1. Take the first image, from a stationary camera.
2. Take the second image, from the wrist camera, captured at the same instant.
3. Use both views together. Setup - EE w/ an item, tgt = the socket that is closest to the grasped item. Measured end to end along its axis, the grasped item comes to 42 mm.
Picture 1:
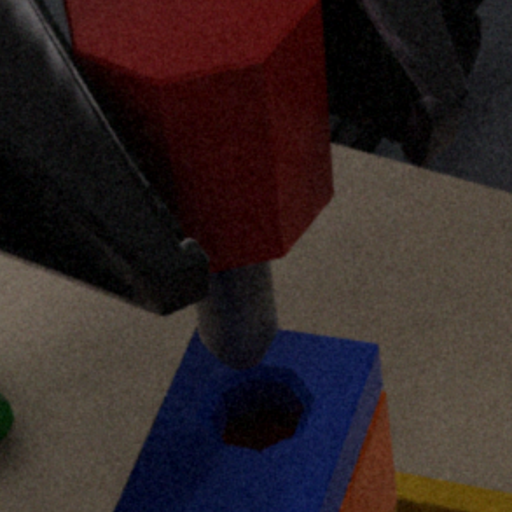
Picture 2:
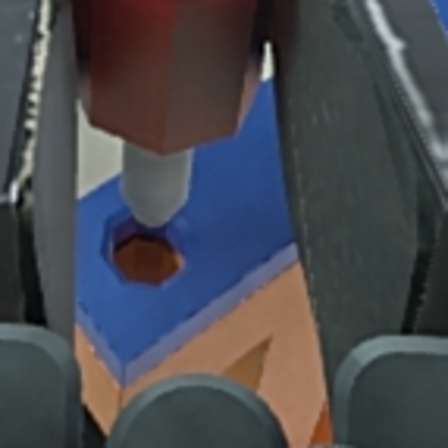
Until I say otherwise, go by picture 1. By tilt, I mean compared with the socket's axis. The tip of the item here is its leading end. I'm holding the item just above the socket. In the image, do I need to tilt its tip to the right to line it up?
Yes

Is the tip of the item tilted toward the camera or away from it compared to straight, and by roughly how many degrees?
Away from the camera, 4.8°

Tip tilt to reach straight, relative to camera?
4.8° toward the camera.
